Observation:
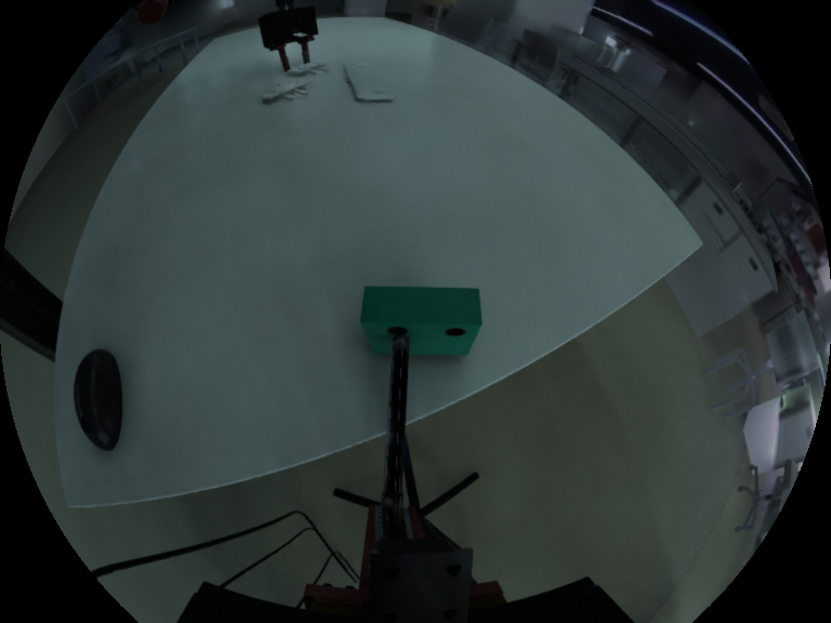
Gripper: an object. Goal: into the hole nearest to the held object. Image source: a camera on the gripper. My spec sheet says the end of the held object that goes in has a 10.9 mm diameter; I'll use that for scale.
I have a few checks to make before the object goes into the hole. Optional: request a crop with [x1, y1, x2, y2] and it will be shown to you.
[330, 310, 440, 420]
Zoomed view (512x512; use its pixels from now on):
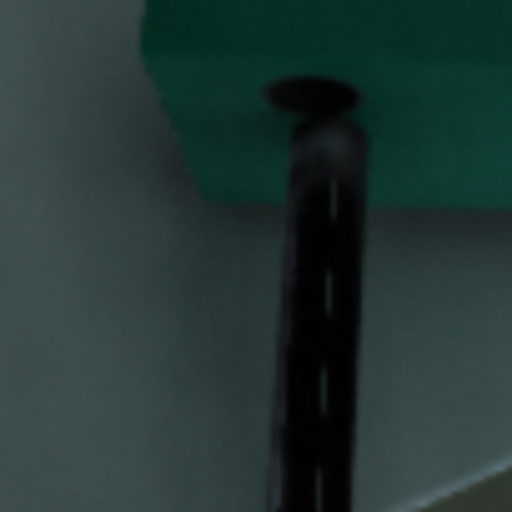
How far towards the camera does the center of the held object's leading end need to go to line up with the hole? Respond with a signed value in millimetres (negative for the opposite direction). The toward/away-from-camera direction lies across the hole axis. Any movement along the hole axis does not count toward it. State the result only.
9
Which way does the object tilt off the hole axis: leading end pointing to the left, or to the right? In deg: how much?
0 degrees
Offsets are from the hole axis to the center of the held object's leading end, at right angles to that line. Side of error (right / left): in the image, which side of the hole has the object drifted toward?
Right
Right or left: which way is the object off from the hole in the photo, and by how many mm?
Right, 3 mm
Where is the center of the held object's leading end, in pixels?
(330, 127)
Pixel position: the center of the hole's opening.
(312, 96)
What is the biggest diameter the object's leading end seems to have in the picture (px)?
77
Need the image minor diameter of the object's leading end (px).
29
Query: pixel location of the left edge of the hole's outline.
(268, 93)
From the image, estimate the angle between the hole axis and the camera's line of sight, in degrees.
67
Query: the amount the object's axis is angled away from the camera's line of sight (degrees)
68
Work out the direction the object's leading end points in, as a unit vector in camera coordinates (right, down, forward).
[0.04, -0.89, 0.45]
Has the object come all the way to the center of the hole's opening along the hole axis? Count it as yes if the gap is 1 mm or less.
yes
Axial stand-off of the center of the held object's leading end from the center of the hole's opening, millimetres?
1 mm
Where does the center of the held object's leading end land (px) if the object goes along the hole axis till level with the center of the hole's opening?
(331, 122)
